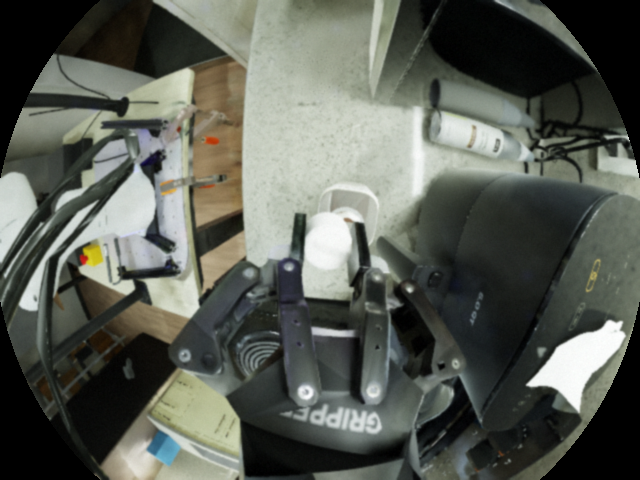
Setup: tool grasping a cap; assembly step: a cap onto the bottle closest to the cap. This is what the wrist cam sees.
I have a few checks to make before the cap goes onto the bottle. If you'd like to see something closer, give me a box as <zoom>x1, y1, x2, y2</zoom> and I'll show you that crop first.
<zoom>270, 150, 410, 290</zoom>
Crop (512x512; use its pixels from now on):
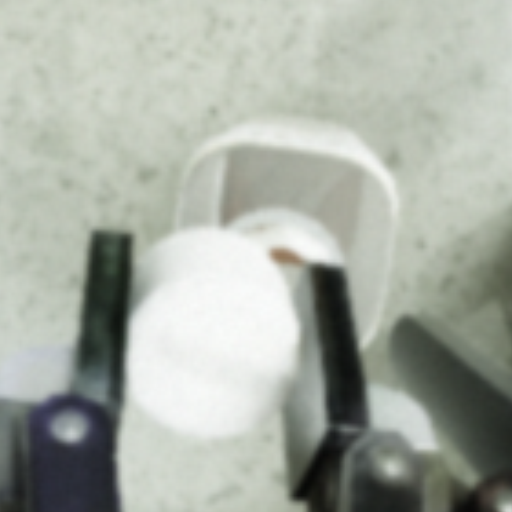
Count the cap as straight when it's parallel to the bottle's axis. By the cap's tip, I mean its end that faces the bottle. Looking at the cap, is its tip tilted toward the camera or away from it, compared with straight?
toward
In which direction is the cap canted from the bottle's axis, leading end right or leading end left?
Left
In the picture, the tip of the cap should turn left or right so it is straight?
right
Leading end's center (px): (205, 306)
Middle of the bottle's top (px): (276, 303)
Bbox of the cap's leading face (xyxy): [123, 226, 287, 380]
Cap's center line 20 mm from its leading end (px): (212, 354)
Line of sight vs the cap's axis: 23°
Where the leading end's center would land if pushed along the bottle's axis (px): (212, 291)
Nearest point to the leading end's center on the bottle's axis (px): (274, 319)
